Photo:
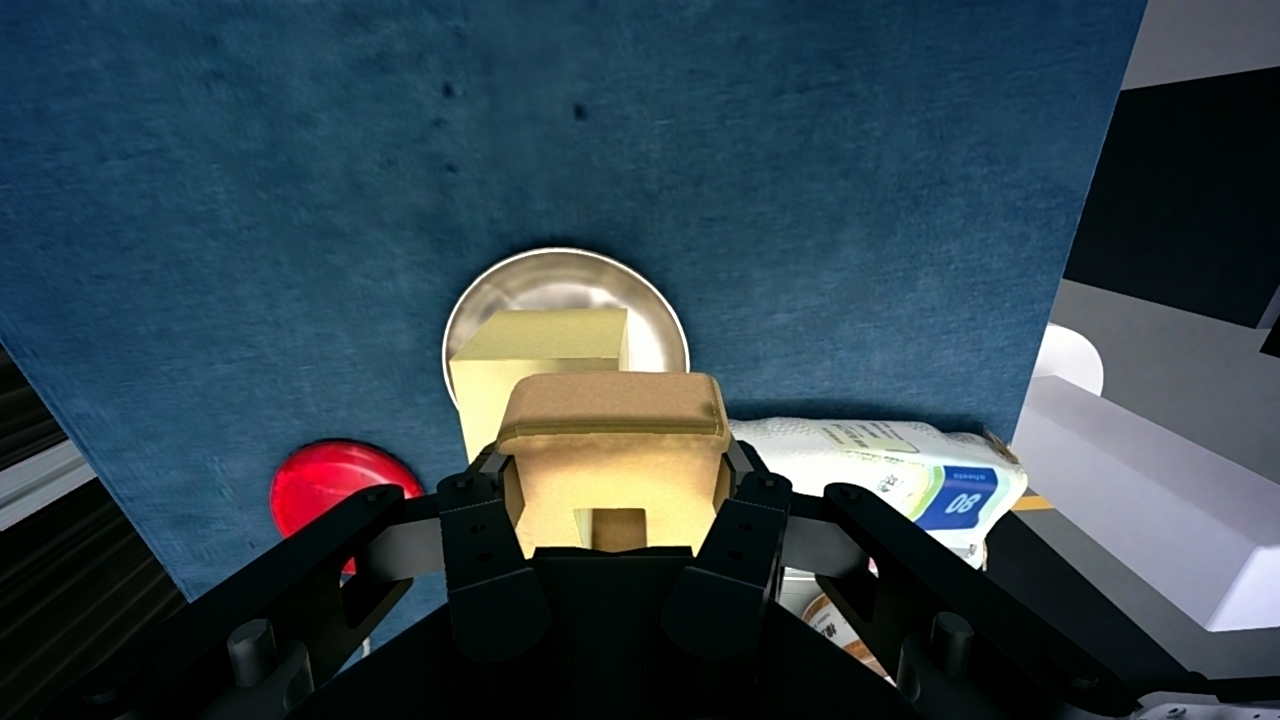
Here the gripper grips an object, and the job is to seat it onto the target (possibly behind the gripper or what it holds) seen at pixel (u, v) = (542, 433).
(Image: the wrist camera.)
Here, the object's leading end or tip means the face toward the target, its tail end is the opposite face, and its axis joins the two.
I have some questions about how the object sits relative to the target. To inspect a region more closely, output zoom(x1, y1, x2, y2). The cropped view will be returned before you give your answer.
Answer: zoom(310, 170, 840, 700)
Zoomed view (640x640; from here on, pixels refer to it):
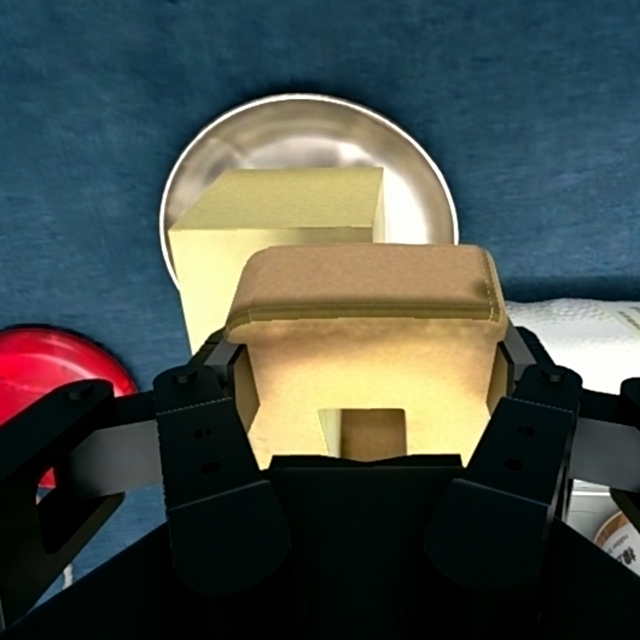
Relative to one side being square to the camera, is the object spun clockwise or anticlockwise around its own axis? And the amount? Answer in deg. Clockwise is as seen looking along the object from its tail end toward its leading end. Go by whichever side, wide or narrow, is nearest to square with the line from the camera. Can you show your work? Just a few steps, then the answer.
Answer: Across its leading end, its midline runs from [268, 365] to [472, 364]
Square to the camera, that would run from [267, 362] to [471, 366]
So it's rolled about 2° anticlockwise
So: Anticlockwise, 2°
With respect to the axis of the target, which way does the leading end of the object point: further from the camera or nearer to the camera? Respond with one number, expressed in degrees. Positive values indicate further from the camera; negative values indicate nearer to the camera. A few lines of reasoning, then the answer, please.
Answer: If it were straight, the object would be seen about 38° from end-on
It's seen about 51° from end-on
Its tail end leans 51 - 38 = 13° further from the camera, so its leading end points nearer to the camera
So: -13
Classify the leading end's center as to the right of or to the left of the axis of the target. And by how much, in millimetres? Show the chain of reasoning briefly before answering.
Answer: Leading end at [370, 364], target at [280, 317]
Gap along the axis ≈ 20.1 mm
Pushed straight on, it lands at [372, 330]
Its miss has a component of 92.3 px to the right
Scale that way ≈ 2.73 px/mm
Offset = 92.3 / 2.73 = 33.8 mm
So: Right, 33.8 mm
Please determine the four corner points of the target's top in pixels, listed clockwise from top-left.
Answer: [167, 230], [377, 230], [378, 392], [196, 393]
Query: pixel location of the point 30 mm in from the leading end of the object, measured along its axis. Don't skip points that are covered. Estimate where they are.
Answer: [368, 446]
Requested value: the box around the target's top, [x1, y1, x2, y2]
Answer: [167, 230, 378, 393]
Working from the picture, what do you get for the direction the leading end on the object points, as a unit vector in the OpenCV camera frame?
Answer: [-0.02, -0.60, 0.80]
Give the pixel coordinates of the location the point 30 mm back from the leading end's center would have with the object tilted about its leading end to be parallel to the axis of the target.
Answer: [367, 431]
